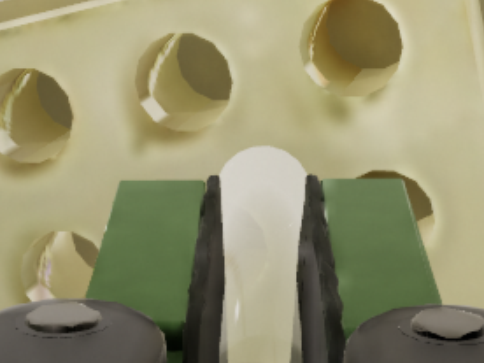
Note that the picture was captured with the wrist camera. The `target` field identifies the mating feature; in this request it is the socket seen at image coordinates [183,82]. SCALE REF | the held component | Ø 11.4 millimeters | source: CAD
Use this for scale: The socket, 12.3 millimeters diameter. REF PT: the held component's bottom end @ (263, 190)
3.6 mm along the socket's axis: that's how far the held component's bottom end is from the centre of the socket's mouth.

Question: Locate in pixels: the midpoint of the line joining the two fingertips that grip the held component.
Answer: (260, 305)
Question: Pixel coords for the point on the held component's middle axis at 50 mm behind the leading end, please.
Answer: (260, 331)
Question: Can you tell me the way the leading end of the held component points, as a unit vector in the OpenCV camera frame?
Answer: [0.05, -0.27, 0.96]
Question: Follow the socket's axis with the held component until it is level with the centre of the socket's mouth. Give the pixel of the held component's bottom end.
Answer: (268, 184)
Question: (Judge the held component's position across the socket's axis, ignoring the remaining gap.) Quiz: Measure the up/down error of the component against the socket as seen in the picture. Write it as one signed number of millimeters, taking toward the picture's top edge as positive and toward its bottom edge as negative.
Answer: -12.2 mm
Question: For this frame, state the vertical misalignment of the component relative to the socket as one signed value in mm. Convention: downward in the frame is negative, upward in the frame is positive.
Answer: -12.2 mm
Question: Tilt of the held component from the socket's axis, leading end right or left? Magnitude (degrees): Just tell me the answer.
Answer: left, 11°
